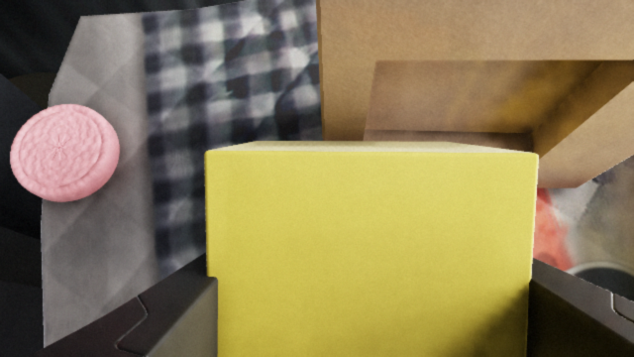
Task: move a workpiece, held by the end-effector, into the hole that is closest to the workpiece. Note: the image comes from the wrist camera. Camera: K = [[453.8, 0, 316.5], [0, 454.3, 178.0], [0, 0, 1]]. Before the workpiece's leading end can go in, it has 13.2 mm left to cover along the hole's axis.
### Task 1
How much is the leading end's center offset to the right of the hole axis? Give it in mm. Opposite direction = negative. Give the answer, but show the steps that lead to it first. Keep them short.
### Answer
Leading end at (358, 144), hole at (473, 122)
Gap along the axis ≈ 13.2 mm
Pushed straight in, it lands at (358, 95)
Its miss has a component of 113.3 px to the left
Scale that way ≈ 3.92 px/mm
Offset = 113.3 / 3.92 = 28.9 mm
=> -28.9
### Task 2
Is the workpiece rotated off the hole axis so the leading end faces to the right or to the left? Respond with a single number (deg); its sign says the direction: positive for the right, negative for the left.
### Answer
5
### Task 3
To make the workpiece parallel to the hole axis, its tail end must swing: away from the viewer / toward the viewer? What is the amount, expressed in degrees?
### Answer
25° toward
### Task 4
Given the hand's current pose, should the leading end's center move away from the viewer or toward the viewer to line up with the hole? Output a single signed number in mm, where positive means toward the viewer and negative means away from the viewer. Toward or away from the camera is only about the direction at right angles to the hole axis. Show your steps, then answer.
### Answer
Leading end at (358, 144), hole at (473, 122)
Gap along the axis ≈ 13.2 mm
Pushed straight in, it lands at (358, 95)
Its miss has a component of 36.9 px toward the viewer
Scale that way ≈ 1.74 px/mm
Offset = 36.9 / 1.74 = 21.2 mm
=> -21.2
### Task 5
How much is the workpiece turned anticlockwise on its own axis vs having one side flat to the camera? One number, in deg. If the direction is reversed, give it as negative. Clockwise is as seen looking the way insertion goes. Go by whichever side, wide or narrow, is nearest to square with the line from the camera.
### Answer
-4
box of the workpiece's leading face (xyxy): [202, 140, 540, 152]
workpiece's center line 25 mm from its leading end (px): (357, 247)
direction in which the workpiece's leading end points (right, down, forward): [0.01, -0.99, -0.11]
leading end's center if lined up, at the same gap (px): (478, 167)
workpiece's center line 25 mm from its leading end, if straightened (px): (359, 249)
